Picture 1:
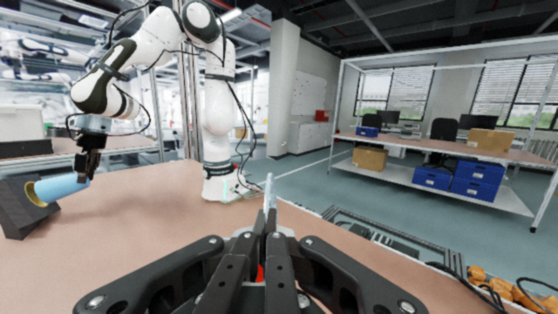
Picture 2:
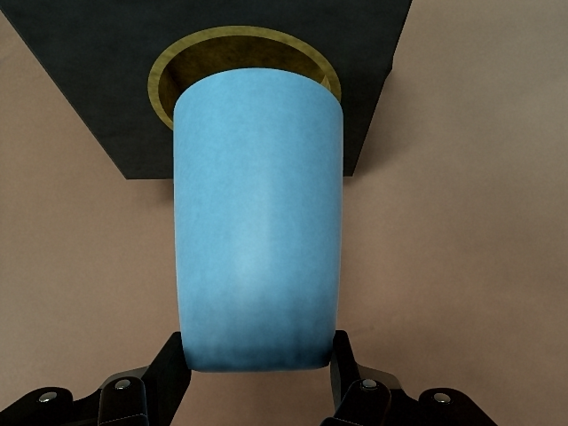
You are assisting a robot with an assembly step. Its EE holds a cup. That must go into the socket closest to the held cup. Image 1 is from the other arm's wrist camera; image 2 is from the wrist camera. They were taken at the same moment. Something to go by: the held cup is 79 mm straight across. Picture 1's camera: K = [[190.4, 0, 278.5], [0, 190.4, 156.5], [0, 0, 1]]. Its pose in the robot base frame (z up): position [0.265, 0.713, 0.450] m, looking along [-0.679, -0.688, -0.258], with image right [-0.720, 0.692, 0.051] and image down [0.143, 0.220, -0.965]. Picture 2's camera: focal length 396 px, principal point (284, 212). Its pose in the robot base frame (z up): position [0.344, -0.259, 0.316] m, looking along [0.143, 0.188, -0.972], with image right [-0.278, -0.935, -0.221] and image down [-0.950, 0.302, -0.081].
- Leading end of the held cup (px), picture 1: (43, 192)
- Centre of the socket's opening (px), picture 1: (37, 194)
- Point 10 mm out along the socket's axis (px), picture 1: (41, 192)
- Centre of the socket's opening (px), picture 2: (246, 104)
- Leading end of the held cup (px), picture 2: (259, 123)
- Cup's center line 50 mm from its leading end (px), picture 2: (259, 223)
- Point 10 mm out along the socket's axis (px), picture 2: (246, 121)
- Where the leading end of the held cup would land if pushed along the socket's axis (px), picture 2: (259, 104)
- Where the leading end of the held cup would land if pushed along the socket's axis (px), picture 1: (39, 193)
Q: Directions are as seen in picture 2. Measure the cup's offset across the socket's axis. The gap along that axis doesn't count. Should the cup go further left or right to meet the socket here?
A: left
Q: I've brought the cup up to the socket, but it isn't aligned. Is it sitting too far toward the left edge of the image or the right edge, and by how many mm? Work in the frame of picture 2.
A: The right edge, 6.3 mm
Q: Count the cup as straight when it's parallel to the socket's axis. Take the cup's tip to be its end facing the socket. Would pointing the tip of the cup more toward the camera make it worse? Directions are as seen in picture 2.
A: Yes
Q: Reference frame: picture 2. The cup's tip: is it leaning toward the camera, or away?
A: toward
